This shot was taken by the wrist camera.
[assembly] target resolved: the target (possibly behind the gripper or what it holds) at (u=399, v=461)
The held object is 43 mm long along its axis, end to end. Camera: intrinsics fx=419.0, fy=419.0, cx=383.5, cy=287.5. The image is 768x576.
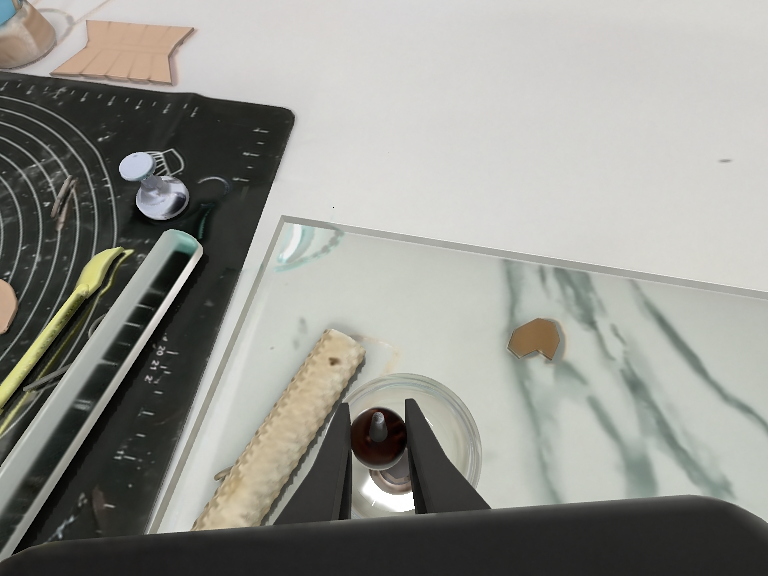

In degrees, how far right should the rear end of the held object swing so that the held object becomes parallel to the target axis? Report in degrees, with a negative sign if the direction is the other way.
-1

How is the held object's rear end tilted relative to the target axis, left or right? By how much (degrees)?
1 degree right

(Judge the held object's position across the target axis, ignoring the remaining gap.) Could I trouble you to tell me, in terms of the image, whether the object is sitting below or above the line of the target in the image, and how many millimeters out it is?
Above, 6.5 mm

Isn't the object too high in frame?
Yes

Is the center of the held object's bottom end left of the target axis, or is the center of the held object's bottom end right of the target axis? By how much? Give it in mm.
8.1 mm left

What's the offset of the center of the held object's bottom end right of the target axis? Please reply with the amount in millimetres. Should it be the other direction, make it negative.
-8.1

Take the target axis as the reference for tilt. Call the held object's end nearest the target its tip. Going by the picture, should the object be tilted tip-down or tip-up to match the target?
tip-up

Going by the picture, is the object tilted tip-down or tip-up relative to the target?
tip-down
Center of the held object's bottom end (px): (378, 441)
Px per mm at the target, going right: 2.5

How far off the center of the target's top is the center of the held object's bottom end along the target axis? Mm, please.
Can't tell exactly from nearly end-on: about 0 to 14 mm. A look from the side would settle it.
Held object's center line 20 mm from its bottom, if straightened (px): (377, 437)
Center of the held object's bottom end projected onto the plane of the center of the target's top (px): (379, 444)
